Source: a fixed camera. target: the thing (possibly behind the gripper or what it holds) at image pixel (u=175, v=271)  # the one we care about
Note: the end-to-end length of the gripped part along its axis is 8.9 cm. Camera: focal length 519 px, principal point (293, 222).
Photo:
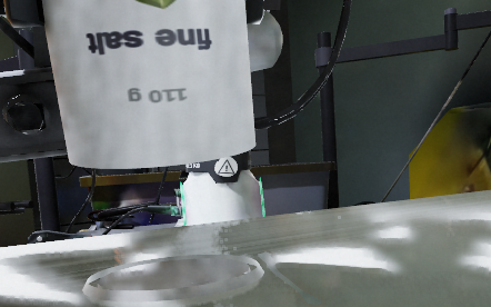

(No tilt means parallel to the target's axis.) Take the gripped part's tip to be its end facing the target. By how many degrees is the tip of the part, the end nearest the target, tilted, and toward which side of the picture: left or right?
2° to the right

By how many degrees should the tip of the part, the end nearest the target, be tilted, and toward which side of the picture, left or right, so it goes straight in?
2° to the left

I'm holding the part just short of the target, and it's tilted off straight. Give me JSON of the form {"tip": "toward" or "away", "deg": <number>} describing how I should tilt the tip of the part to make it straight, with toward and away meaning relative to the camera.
{"tip": "toward", "deg": 10}

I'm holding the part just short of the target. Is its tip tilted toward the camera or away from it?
Away from the camera.

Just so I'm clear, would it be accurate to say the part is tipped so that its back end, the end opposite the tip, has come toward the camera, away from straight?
Yes
